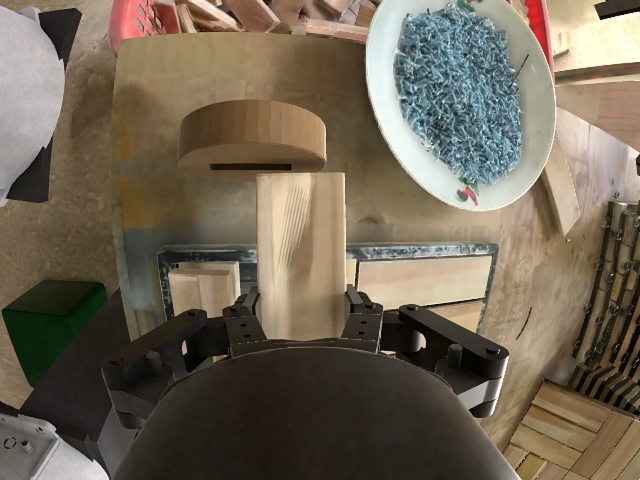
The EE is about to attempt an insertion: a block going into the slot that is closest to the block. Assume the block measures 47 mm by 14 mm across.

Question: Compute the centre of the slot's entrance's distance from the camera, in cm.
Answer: 18.3 cm
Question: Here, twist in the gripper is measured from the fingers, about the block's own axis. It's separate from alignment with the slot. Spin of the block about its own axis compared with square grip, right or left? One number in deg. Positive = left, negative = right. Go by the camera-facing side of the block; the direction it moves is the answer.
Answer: 1
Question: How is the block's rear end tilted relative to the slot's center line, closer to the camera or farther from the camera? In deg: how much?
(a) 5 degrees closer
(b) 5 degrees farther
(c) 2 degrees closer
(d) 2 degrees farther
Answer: d
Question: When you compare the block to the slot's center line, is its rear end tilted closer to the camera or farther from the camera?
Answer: farther
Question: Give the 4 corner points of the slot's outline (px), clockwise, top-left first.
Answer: x=207, y=163, x=294, y=164, x=291, y=170, x=211, y=170
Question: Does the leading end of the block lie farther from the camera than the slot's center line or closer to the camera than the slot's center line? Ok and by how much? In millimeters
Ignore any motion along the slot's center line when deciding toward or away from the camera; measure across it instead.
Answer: closer, 10.4 mm
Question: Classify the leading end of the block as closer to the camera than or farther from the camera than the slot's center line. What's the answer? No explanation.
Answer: closer
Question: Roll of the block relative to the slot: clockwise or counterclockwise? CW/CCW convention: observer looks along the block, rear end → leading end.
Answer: counterclockwise
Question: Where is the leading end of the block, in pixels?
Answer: x=300, y=175
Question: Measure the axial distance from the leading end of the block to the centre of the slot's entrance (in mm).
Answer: 7.4 mm
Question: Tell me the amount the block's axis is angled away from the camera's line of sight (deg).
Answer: 79 degrees
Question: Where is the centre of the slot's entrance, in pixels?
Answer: x=251, y=166
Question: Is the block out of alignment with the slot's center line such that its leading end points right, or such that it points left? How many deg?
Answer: 0 degrees
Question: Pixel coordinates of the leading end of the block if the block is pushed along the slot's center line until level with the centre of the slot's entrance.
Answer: x=300, y=162
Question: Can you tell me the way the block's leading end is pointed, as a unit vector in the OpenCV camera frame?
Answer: [-0.02, -1.00, -0.01]
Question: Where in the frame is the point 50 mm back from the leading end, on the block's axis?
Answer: x=301, y=266
